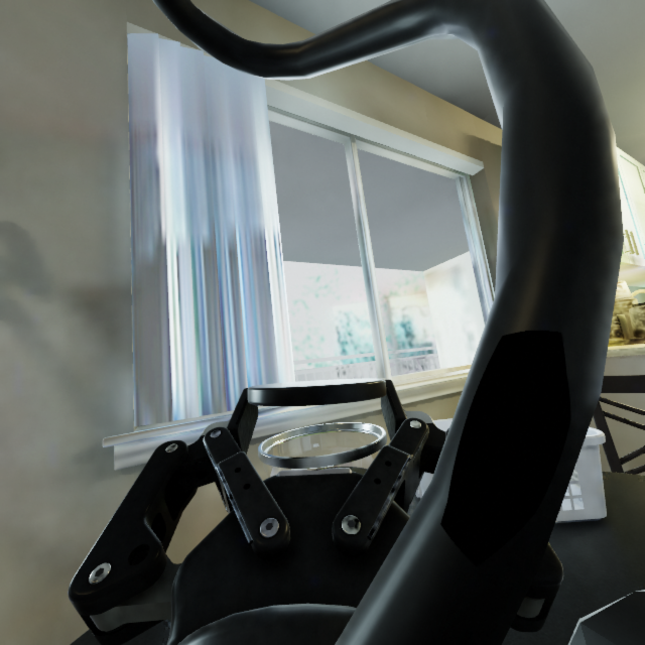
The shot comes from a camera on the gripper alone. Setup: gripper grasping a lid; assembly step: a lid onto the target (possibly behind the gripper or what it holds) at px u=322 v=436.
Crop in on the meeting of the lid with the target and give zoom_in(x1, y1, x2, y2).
zoom_in(230, 320, 500, 590)
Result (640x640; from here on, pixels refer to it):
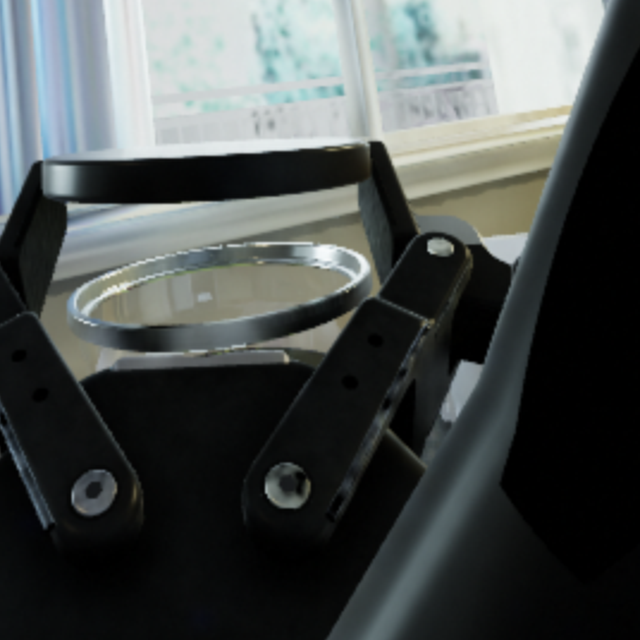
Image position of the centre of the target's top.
[218, 276]
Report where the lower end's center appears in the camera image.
[208, 183]
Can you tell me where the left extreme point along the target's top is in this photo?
[68, 296]
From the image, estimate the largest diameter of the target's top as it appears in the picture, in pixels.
305
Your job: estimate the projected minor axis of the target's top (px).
76
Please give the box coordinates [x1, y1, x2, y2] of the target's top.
[68, 241, 370, 327]
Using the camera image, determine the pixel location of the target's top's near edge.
[224, 323]
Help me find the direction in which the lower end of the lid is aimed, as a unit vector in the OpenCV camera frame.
[0.06, 0.98, -0.17]
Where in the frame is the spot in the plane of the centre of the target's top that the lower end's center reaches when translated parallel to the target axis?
[219, 279]
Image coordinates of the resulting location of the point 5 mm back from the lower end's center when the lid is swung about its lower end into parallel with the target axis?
[206, 163]
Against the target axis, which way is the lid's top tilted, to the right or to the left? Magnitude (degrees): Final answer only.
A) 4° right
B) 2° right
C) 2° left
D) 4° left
A
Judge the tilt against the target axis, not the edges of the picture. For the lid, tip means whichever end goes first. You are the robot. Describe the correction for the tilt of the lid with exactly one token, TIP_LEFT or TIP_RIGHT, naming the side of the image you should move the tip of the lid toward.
TIP_RIGHT
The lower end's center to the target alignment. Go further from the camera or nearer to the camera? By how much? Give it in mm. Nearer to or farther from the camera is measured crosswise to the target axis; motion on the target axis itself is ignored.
Can't tell exactly from this view: probably between 1 mm nearer and 10 mm further. A closer look or another angle would help.
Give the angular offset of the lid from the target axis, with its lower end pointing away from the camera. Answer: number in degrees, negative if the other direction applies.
-1
